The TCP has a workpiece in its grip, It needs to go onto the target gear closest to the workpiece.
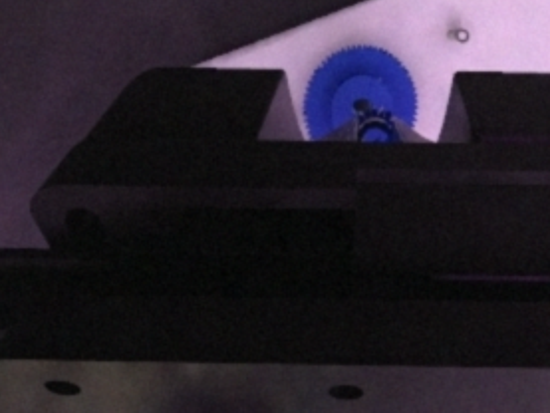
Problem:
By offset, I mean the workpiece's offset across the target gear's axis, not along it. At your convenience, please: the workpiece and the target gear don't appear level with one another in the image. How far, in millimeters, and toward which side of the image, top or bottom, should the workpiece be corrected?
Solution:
Toward the top, 3.8 mm
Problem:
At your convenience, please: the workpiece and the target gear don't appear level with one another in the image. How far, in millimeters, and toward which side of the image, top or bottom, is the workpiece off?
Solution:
Toward the bottom, 3.8 mm
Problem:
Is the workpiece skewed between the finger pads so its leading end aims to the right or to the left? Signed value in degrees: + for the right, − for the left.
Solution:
-1
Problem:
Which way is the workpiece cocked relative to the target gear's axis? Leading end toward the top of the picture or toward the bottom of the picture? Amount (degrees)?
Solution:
Down, 4°
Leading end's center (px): (374, 134)
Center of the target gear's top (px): (362, 108)
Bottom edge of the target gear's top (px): (362, 144)
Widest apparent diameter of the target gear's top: 70 px
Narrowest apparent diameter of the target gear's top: 65 px
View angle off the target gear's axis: 10°
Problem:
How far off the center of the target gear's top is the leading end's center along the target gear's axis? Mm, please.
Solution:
Hard to tell from nearly end-on: about 20 to 43 mm. A look from the side would settle it.
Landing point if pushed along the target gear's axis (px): (368, 116)
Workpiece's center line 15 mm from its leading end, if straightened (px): (378, 143)
